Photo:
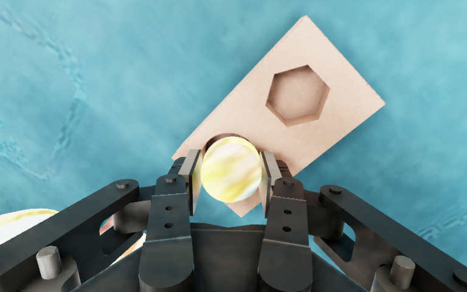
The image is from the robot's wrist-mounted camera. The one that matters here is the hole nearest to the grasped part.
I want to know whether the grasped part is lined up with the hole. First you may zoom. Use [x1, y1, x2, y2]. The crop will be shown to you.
[150, 80, 280, 210]
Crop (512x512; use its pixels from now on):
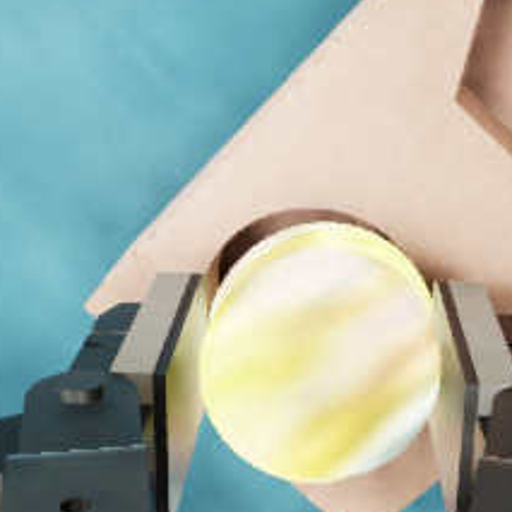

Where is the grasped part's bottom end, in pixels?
(320, 332)

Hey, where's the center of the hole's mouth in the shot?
(311, 315)

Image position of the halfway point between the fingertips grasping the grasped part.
(317, 353)

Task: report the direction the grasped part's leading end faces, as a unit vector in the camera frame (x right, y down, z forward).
[0.01, -0.17, 0.99]

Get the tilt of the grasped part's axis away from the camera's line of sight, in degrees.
14°

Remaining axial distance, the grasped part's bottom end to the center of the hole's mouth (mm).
3.9 mm

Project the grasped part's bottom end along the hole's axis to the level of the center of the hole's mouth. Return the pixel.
(324, 320)

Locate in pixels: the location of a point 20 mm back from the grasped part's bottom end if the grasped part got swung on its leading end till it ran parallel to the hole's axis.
(301, 397)

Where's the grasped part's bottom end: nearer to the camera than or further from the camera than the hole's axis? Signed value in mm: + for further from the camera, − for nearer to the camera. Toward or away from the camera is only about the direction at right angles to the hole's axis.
0.2

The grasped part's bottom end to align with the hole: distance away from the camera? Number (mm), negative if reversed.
-0.2

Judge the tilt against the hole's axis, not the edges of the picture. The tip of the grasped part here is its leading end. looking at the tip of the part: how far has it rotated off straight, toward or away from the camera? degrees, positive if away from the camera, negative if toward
+15°

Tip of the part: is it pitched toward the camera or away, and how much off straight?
Away, 15°
